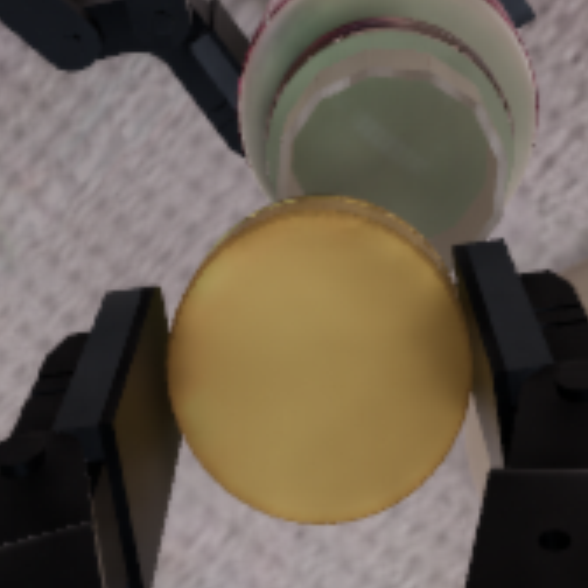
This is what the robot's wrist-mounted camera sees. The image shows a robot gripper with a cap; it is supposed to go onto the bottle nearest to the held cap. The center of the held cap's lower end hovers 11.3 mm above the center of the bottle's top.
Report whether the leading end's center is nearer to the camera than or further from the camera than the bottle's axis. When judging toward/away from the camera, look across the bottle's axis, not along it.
further
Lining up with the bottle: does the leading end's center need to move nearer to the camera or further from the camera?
nearer
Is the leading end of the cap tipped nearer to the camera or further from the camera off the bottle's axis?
further
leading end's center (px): (323, 338)
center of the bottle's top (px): (391, 180)
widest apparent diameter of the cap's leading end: 293 px
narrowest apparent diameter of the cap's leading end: 283 px
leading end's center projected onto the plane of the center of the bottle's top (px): (325, 304)
